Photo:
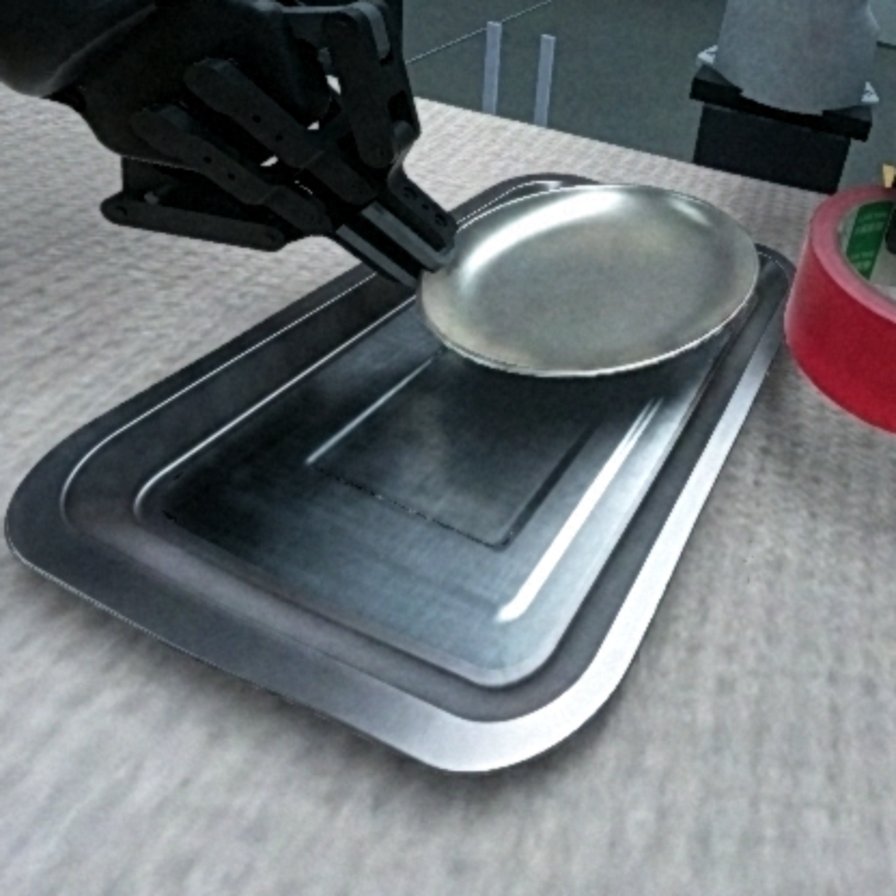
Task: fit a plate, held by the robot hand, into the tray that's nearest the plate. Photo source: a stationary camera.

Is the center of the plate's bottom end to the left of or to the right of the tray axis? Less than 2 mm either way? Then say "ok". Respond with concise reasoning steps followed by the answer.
Lower end at [601, 282], tray at [537, 344]
Gap along the axis ≈ 20.5 mm
Pushed straight in, it lands at [596, 318]
Its miss has a component of 54.6 px right
Scale that way ≈ 2.41 px/mm
Offset = 54.6 / 2.41 = 22.7 mm
So: right
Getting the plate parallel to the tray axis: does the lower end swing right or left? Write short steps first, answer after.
Lower end at [601, 282]
10 mm back along its center line: [601, 263]
If it were straight, that would be at [604, 263]
The difference has a component of 2.9 px left
At about 2.37 px/mm, that's 2.9 / 2.37 = 1.2 mm
Its back end leans asin(1.2 / 10) = 7° that way, so its lower end points right
So: left
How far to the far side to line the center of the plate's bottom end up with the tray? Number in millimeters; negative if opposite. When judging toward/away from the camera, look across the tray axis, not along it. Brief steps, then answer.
Lower end at [601, 282], tray at [537, 344]
Gap along the axis ≈ 20.5 mm
Pushed straight in, it lands at [596, 318]
Its miss has a component of 27.5 px to the far side
Scale that way ≈ 1.58 px/mm
Offset = 27.5 / 1.58 = 17.4 mm
So: -17.4
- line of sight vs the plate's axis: 54 degrees
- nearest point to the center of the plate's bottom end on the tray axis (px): [541, 306]
